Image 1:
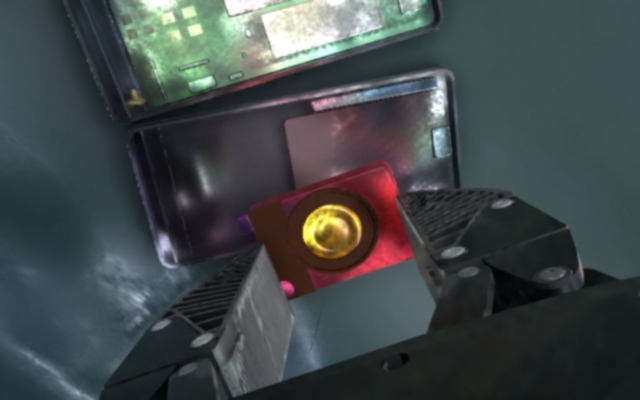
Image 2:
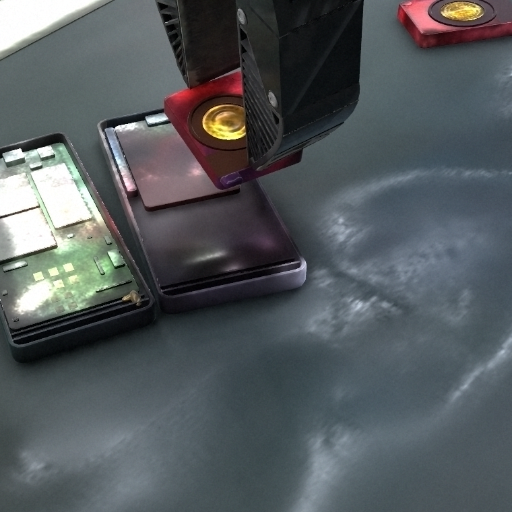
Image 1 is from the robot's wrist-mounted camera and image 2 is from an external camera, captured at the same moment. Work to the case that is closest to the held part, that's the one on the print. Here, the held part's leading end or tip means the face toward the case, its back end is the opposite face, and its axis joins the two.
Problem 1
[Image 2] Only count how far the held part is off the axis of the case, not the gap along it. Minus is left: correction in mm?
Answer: -15.2 mm
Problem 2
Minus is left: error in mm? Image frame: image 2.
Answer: 15.2 mm
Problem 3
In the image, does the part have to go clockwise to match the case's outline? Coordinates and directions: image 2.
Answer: Yes.
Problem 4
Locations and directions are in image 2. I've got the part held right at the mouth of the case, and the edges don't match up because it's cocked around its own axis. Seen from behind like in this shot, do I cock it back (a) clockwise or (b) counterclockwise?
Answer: a
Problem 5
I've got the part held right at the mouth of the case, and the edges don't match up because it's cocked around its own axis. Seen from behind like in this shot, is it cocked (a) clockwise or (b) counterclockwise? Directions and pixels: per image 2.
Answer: b
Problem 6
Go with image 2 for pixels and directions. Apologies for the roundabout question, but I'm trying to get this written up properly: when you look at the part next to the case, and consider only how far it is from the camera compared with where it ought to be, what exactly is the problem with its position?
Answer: It's too far from the camera
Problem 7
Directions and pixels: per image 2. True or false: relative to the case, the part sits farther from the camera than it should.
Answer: True
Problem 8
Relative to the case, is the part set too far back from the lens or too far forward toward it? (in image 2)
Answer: Too far back from the lens, 7.4 mm.
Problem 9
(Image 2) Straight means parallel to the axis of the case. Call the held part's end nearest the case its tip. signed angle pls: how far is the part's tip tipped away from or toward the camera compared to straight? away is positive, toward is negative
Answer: +9°
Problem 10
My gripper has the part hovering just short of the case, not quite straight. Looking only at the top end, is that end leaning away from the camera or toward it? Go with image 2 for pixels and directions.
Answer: Toward the camera.
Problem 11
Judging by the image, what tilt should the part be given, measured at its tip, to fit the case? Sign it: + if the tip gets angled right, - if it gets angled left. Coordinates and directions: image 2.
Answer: 2°
